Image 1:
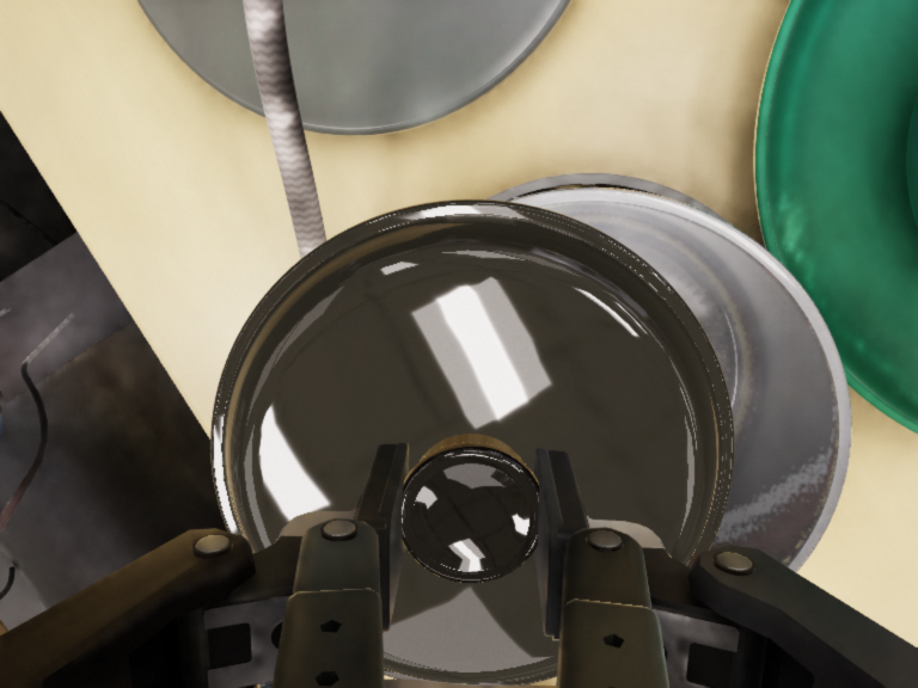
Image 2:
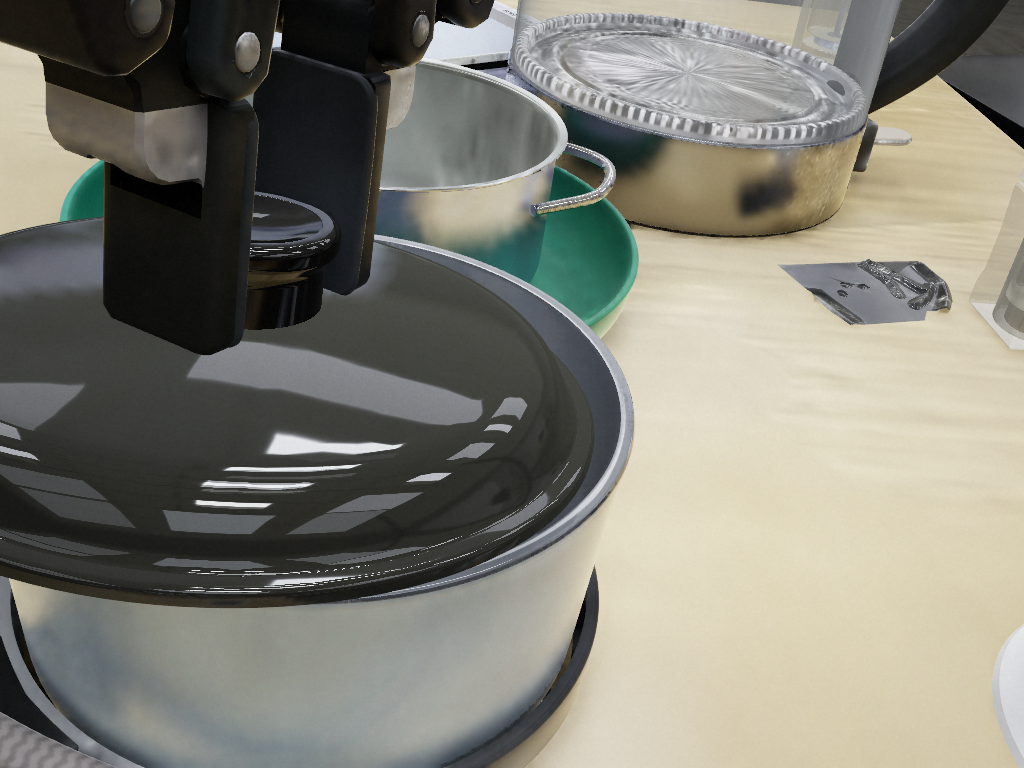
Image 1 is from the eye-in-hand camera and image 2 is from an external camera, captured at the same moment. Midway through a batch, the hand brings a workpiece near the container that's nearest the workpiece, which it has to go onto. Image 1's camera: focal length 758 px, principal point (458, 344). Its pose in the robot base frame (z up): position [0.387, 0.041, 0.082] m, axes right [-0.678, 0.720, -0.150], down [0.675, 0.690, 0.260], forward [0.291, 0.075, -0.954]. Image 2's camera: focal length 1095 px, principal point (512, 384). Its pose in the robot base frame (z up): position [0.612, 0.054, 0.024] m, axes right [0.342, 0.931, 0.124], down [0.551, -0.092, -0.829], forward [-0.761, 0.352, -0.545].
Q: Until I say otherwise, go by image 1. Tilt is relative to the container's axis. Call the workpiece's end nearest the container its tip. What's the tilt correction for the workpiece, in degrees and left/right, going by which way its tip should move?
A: 7.5° right

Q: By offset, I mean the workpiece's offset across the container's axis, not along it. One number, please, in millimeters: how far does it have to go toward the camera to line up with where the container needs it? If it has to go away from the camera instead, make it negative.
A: +4.1 mm

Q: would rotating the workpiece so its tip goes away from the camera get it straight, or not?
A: no

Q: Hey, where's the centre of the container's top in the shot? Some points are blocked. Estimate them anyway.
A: (582, 444)

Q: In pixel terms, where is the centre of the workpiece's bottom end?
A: (471, 462)

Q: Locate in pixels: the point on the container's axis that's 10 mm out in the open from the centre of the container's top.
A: (583, 461)

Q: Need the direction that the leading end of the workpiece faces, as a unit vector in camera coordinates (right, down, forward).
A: [0.02, -0.24, 0.97]

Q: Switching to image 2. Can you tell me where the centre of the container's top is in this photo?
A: (319, 369)

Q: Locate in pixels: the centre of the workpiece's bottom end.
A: (236, 378)

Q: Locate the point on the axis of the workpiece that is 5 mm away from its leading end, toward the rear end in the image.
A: (237, 351)

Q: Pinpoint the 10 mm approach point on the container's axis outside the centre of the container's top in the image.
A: (320, 325)

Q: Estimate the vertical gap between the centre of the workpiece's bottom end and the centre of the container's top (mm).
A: 12.1 mm

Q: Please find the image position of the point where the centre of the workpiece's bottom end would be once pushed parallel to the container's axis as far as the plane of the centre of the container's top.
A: (236, 436)

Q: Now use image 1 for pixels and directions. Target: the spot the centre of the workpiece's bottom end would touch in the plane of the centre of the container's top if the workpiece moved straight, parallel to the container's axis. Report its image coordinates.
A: (477, 442)
